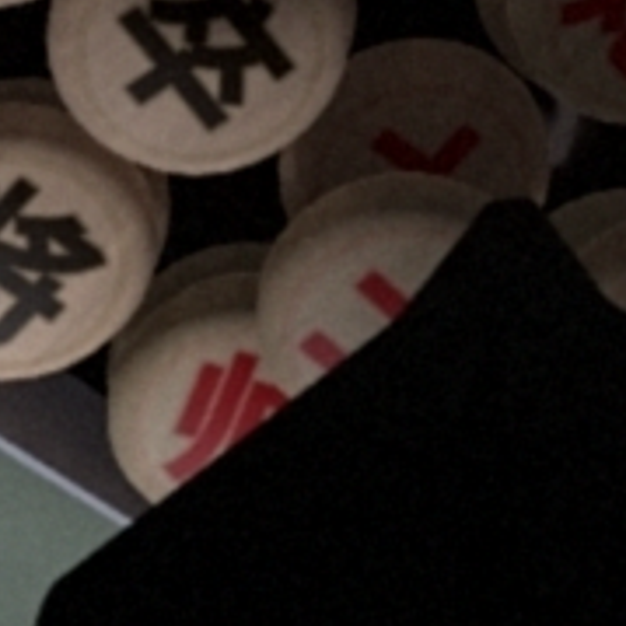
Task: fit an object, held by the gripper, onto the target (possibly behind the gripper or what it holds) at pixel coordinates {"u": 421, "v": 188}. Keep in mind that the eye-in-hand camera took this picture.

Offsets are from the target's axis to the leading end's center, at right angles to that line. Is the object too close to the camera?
No.
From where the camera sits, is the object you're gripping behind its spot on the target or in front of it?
Behind
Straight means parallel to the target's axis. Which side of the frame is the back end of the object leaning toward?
Left
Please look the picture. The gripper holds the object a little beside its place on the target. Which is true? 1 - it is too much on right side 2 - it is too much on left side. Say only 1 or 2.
2
